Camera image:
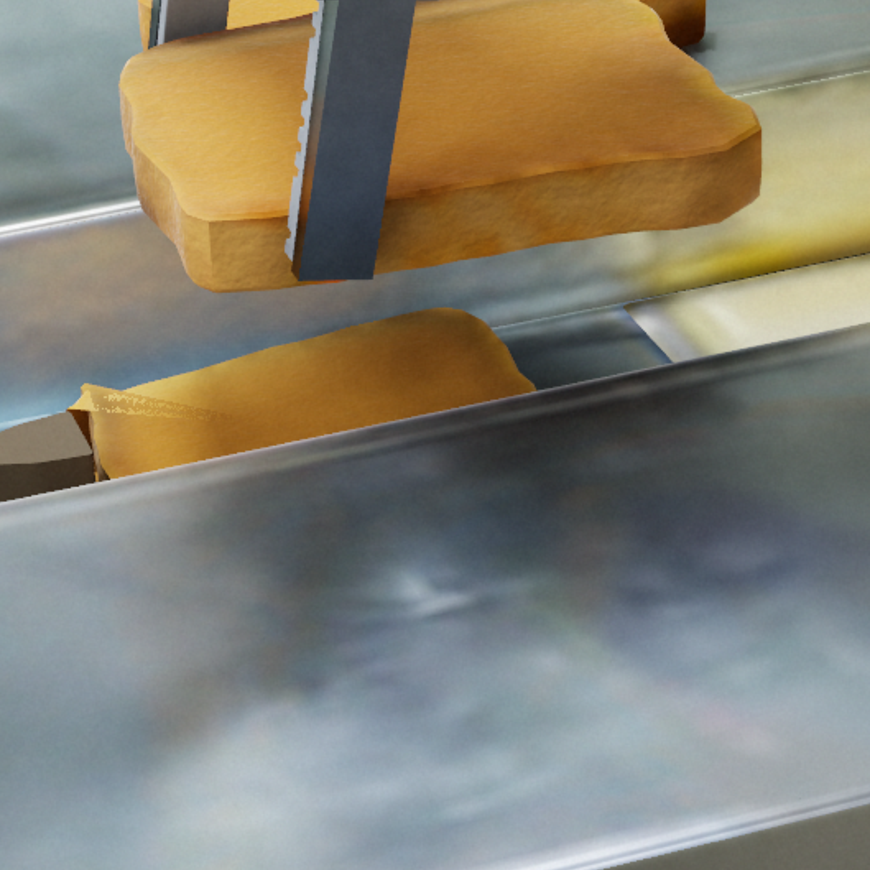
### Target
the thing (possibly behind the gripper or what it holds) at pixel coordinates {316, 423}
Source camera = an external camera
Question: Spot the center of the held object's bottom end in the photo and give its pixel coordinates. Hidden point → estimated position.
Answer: [420, 163]
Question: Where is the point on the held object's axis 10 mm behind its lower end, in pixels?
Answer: [417, 106]
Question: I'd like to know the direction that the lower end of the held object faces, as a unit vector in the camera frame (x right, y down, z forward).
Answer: [0.06, 0.88, 0.47]
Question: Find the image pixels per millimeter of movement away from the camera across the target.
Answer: 2.9
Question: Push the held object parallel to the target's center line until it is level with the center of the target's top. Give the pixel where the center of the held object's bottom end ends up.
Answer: [433, 386]
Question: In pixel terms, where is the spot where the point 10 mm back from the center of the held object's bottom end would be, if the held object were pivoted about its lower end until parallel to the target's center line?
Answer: [416, 106]
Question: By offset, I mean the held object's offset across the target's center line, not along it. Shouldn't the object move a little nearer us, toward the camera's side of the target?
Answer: Yes
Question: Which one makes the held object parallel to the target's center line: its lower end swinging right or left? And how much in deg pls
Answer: 1° right
